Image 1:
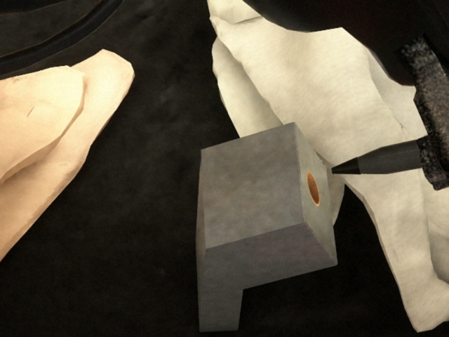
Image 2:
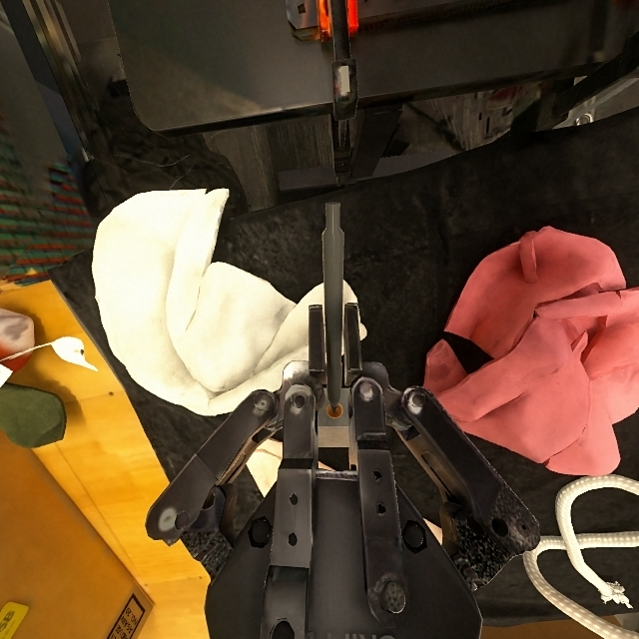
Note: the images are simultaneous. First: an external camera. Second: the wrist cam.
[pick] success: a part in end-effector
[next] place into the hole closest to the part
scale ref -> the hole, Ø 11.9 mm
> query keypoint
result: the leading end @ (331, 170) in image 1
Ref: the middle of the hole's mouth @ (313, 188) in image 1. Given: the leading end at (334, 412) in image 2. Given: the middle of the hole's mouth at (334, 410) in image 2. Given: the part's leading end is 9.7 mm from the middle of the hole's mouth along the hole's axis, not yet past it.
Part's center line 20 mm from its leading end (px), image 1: (386, 160)
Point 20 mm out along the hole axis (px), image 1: (365, 173)
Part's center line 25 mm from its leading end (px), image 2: (334, 389)
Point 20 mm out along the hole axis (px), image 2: (334, 396)
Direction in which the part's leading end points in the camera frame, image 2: [0.04, 0.83, 0.56]
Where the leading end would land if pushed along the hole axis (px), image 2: (334, 418)
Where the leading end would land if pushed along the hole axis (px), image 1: (306, 178)

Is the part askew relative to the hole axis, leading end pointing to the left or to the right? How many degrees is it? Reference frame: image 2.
0°

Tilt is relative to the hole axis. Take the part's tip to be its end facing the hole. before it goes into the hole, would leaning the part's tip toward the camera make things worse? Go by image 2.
yes

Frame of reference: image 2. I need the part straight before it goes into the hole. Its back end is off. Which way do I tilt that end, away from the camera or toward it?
Toward the camera.

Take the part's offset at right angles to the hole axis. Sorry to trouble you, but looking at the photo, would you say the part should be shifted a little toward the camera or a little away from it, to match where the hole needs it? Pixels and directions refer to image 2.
away

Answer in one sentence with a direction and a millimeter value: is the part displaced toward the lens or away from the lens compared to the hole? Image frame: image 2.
It is displaced 6.7 mm toward the lens.

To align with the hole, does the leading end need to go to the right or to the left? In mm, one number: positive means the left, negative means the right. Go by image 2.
-0.3

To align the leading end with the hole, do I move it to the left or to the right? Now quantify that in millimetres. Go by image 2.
0.3 mm right
